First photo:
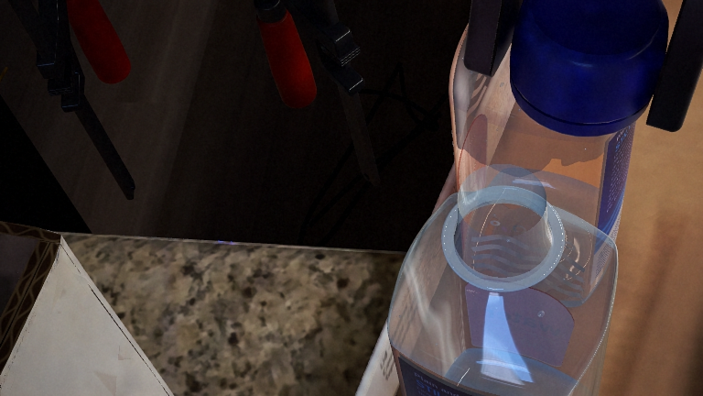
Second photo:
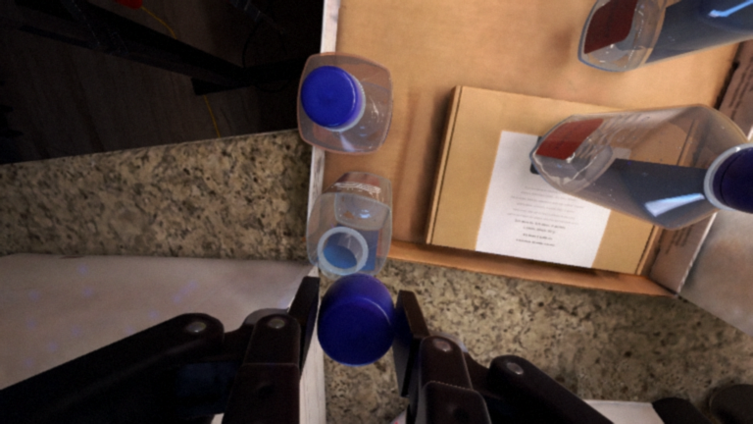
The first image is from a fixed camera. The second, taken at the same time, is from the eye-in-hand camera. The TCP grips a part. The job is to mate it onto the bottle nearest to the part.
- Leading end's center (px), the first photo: (579, 85)
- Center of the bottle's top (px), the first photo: (501, 199)
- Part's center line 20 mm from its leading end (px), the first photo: (594, 17)
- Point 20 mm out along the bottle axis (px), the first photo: (500, 153)
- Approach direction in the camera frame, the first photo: [0.13, 0.55, 0.82]
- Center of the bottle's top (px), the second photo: (337, 263)
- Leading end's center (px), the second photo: (357, 304)
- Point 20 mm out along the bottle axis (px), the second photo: (330, 279)
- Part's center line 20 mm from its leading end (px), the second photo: (356, 330)
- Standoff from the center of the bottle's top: 46.3 mm
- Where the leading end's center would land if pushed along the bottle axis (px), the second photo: (366, 261)
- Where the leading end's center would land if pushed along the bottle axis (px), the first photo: (569, 202)

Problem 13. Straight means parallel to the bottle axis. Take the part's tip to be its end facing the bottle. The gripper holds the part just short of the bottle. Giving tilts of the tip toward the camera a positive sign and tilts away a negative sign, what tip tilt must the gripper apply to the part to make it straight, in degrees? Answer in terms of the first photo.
-4°

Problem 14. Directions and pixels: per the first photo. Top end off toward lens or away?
away

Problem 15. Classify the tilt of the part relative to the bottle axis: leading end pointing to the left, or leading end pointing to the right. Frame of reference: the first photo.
Left

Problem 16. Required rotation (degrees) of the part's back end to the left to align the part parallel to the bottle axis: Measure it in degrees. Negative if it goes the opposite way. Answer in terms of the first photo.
5

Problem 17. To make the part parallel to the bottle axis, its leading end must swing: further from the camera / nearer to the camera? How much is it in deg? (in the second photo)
Nearer, 5°

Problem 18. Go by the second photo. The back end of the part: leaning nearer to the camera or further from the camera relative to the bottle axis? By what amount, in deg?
Nearer, 5°

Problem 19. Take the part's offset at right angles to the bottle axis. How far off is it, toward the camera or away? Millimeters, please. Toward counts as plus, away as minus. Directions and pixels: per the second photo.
+6.7 mm
